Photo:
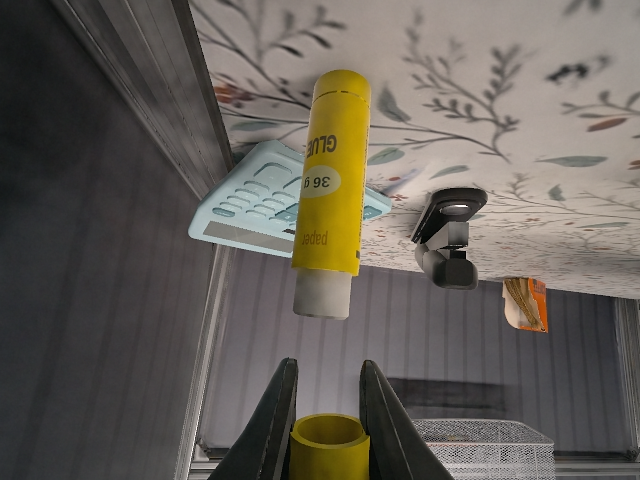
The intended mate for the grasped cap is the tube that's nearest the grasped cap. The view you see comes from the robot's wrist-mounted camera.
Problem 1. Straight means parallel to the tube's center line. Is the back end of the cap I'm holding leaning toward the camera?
Yes.

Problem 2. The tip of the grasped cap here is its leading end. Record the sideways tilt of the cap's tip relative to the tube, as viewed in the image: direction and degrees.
Left, 5.8°

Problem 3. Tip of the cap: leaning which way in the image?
Left

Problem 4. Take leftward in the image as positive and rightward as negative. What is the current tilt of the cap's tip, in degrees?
5.8°

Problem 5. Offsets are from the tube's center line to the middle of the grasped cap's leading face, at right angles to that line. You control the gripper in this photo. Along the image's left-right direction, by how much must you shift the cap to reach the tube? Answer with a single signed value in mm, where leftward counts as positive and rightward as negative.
+6.8 mm

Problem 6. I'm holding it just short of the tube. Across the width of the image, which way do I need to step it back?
To the left.

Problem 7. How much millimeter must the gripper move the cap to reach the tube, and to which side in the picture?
6.8 mm to the left
